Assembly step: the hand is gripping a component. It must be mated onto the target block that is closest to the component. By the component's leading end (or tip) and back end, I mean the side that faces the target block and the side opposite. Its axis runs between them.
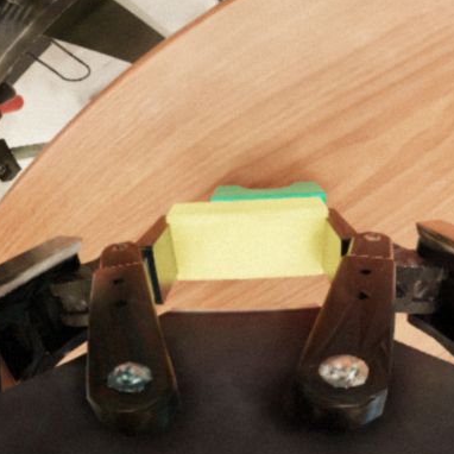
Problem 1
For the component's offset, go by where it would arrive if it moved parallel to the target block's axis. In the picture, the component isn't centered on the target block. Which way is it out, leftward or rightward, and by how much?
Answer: Leftward, 10.1 mm

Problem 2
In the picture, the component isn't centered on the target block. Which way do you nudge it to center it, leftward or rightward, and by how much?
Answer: Rightward, 10.1 mm

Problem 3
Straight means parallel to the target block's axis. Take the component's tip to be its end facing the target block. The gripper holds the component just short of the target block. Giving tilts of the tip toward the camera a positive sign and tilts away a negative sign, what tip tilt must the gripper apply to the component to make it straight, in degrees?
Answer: -6°

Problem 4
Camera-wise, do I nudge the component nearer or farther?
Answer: farther

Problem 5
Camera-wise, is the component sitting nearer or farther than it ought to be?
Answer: nearer

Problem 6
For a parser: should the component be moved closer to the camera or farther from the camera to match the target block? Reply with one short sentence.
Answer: It should be moved farther from the camera.
